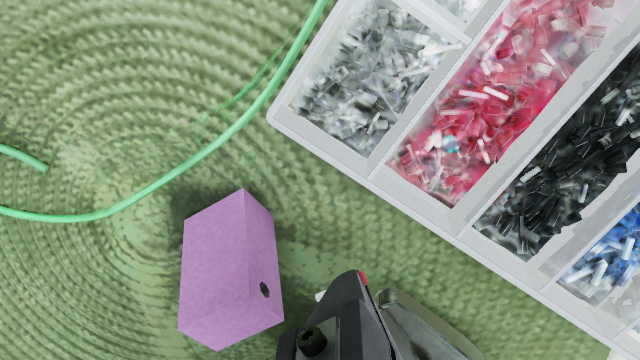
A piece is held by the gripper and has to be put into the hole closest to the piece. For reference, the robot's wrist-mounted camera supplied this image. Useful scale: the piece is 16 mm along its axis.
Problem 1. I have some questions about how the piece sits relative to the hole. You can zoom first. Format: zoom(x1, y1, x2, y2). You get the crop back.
zoom(200, 160, 400, 360)
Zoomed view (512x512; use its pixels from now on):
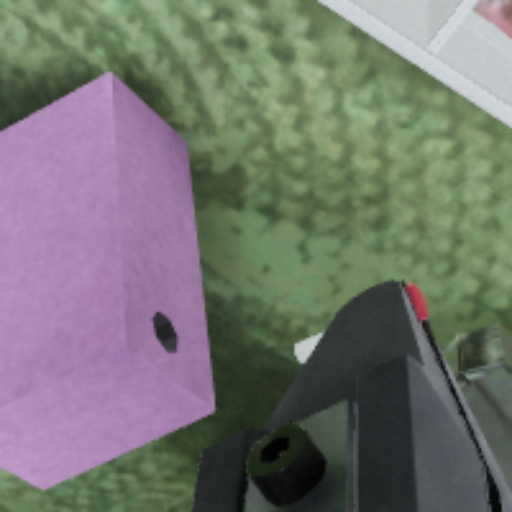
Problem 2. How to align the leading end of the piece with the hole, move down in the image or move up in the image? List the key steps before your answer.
Leading end at x=298, y=354, hole at x=165, y=332
Gap along the axis ≈ 18.9 mm
Pushed straight in, it lands at x=158, y=419
Its miss has a component of 75.5 px down in the image
Scale that way ≈ 8.51 px/mm
Offset = 75.5 / 8.51 = 8.9 mm
Answer: up
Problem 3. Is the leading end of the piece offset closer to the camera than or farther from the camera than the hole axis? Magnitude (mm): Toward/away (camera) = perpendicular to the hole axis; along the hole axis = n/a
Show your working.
Leading end at x=298, y=354, hole at x=165, y=332
Gap along the axis ≈ 18.9 mm
Pushed straight in, it lands at x=158, y=419
Its miss has a component of 40.1 px closer to the camera
Scale that way ≈ 3.89 px/mm
Offset = 40.1 / 3.89 = 10.3 mm
Answer: 10.3 mm closer
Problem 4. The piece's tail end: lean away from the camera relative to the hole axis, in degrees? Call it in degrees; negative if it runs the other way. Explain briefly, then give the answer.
If it were straight, the piece would be seen about 69° from end-on
It's seen about 68° from end-on
Its tail end leans 69 - 68 = 1° closer to the camera, so its leading end points farther from the camera
Answer: -1
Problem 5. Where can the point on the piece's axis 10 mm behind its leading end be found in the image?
x=376, y=319
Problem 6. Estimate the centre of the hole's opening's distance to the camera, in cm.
16.3 cm
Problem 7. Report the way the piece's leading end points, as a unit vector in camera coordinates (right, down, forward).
[-0.85, 0.45, 0.27]
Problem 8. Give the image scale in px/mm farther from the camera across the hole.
3.6
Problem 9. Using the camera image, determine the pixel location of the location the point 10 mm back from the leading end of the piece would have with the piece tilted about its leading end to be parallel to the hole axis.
x=376, y=319
